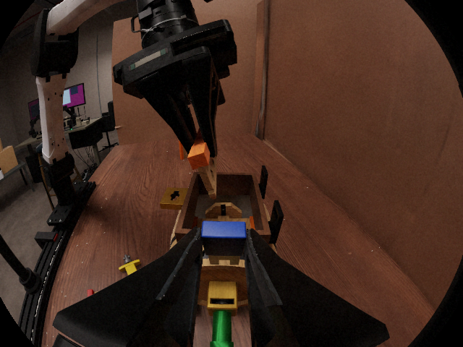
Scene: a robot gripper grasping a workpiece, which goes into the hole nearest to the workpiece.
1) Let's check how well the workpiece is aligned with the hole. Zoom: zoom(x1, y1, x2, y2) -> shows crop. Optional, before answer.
zoom(150, 180, 300, 330)
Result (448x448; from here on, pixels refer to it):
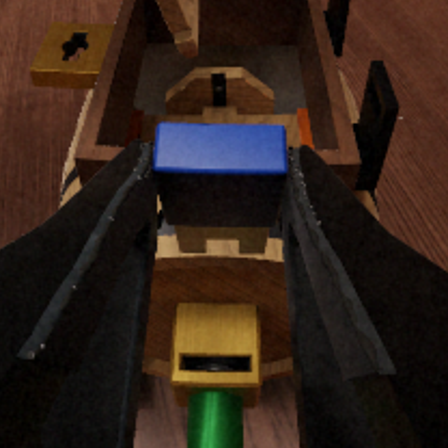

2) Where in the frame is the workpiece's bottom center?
(222, 250)

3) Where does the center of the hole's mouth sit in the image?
(215, 362)

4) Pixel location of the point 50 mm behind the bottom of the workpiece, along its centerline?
(220, 148)

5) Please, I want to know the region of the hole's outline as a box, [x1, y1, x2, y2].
[180, 354, 250, 370]

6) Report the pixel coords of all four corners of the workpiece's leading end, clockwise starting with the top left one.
(183, 243), (261, 245), (261, 256), (182, 254)

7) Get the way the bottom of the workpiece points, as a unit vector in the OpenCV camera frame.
[-0.03, 0.74, 0.67]

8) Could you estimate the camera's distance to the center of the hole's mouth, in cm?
17.9 cm

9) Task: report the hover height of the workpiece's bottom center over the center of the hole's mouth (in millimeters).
53.9 mm

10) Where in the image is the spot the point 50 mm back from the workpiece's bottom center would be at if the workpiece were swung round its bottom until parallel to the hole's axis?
(223, 98)

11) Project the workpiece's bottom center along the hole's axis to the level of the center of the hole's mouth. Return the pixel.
(222, 336)

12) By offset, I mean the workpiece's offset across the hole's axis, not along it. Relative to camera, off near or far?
Far

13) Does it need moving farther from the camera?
No.

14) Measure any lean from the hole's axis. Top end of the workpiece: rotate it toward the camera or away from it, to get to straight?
Away

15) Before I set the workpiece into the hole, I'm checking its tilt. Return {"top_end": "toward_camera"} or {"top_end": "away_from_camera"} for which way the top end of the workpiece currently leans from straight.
{"top_end": "toward_camera"}

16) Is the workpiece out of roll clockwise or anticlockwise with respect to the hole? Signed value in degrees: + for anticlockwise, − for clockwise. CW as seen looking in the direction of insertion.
0

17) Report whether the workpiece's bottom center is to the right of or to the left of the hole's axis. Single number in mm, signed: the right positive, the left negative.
+2.1

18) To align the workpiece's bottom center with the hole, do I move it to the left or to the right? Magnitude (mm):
left, 2.1 mm

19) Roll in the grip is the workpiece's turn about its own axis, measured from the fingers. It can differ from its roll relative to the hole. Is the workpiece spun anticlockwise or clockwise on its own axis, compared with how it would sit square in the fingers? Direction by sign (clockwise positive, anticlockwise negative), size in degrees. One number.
-1
